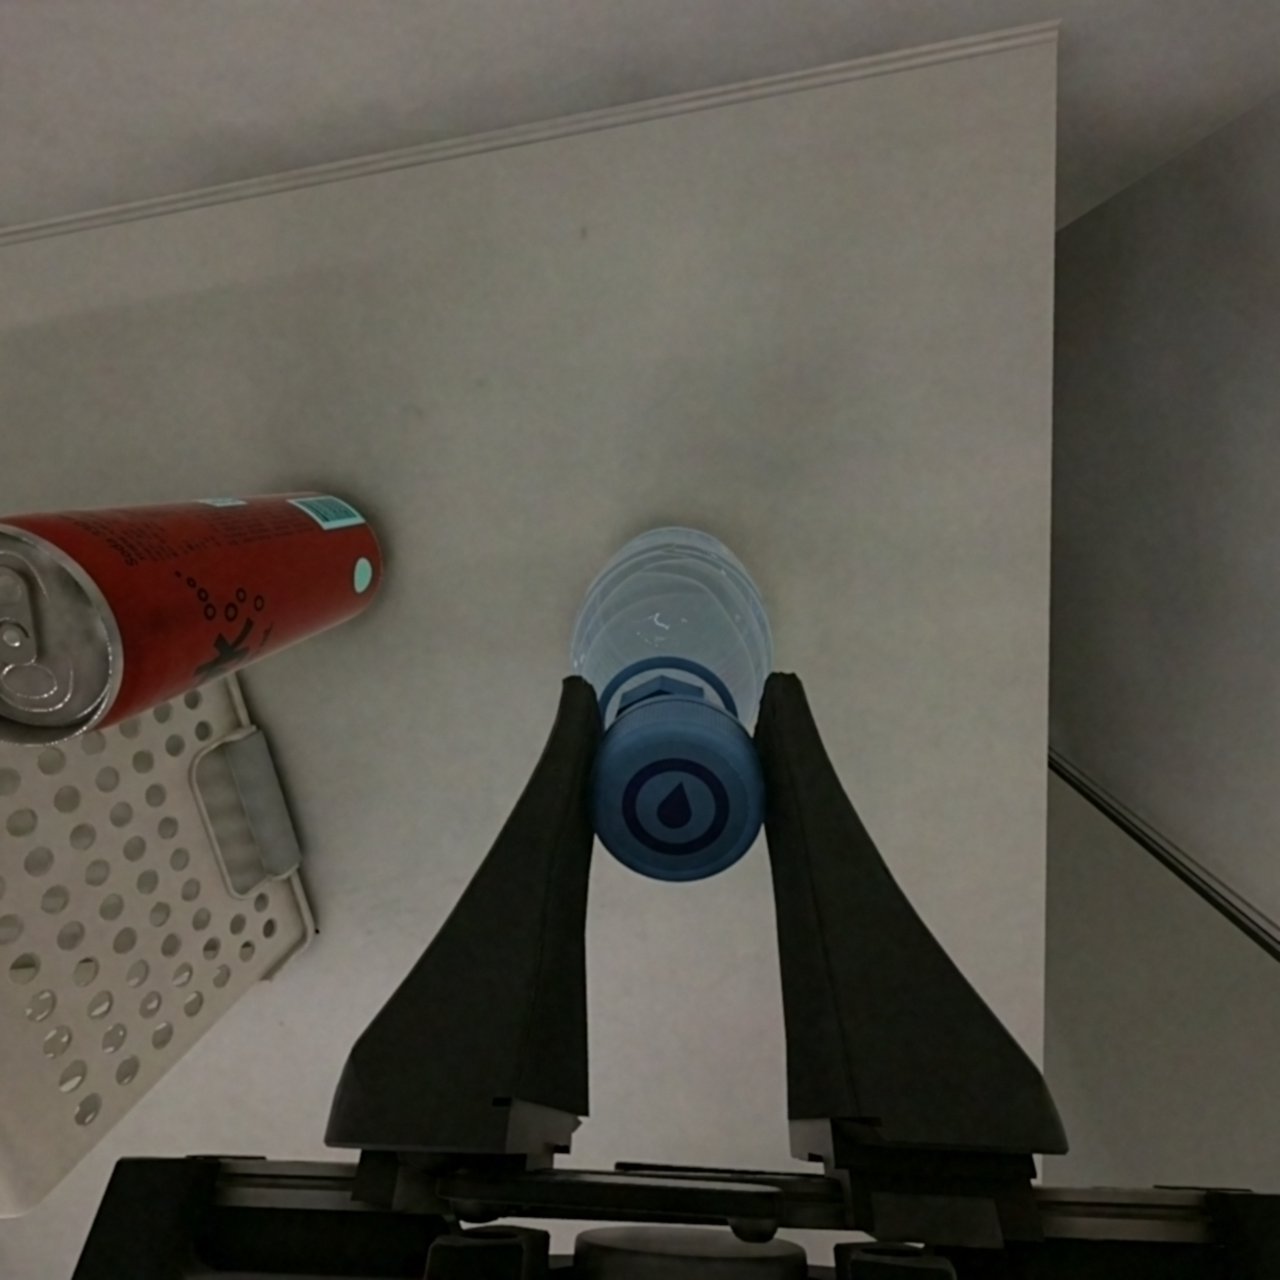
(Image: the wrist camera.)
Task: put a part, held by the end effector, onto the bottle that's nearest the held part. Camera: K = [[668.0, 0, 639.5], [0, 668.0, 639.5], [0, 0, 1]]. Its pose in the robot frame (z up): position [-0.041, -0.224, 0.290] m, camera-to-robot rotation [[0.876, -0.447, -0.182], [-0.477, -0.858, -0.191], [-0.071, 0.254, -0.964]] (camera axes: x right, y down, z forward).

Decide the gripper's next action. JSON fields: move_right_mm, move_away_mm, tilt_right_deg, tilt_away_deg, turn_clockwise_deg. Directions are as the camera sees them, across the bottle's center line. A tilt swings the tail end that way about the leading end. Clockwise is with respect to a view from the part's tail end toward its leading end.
{"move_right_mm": -2.8, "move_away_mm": 1.6, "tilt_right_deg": 0, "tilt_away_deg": 0, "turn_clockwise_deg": 0}

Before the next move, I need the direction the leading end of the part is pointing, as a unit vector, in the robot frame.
[0.00, 0.00, -1.00]

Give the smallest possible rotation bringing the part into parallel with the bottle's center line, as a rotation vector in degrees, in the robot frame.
[0, 0, 0]

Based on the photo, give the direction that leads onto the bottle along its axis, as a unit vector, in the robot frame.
[0.00, 0.00, -1.00]

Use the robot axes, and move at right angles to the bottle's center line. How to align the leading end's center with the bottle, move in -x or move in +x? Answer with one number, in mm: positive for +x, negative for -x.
-3.2
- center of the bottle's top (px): (664,746)
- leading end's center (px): (676,772)
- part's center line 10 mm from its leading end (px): (675,798)
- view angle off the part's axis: 26 degrees
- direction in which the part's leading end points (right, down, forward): [0.07, -0.25, 0.96]
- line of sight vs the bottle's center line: 24 degrees
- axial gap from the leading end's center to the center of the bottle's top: 15.0 mm
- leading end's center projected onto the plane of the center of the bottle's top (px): (678,740)
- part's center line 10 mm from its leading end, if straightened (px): (675,798)
